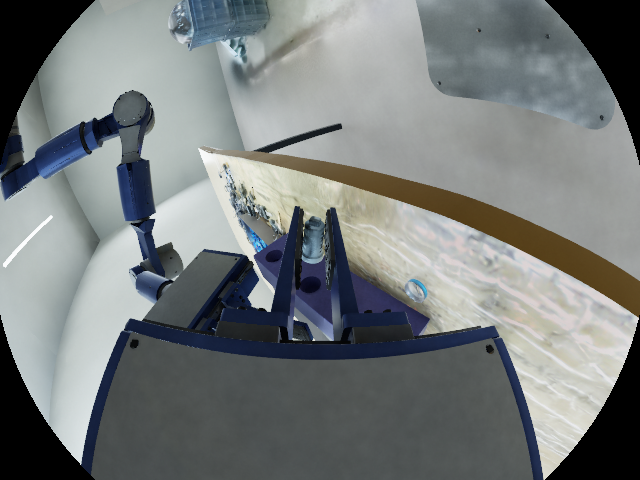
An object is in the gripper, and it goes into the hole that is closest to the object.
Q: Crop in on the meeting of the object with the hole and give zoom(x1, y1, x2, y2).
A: zoom(230, 190, 360, 320)
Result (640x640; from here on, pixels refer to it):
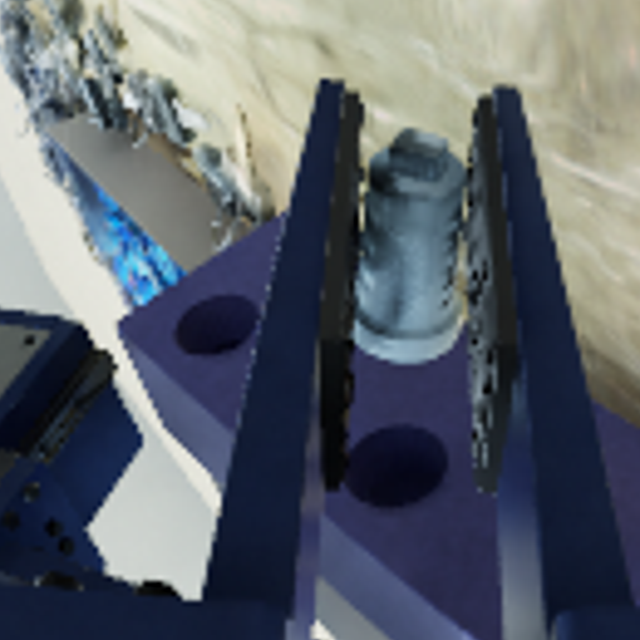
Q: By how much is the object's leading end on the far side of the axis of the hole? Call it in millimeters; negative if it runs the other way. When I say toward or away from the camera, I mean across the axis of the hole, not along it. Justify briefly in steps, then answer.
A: Leading end at (402, 324), hole at (395, 465)
Gap along the axis ≈ 33.1 mm
Pushed straight in, it lands at (438, 461)
Its miss has a component of 7.4 px to the near side
Scale that way ≈ 4.3 px/mm
Offset = 7.4 / 4.3 = 1.7 mm
Answer: -1.7
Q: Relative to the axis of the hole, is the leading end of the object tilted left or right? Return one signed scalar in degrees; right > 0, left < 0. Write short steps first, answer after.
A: Leading end at (402, 324)
30 mm back along its center line: (418, 163)
If it were straight, that would be at (362, 166)
The difference has a component of 54.1 px right
At about 7.28 px/mm, that's 54.1 / 7.28 = 7.4 mm
Its rear end leans asin(7.4 / 30) = 14° that way, so its leading end points left
Answer: -14
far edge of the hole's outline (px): (385, 427)
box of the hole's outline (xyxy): [342, 424, 447, 508]
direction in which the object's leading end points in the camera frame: [-0.09, 0.78, 0.62]
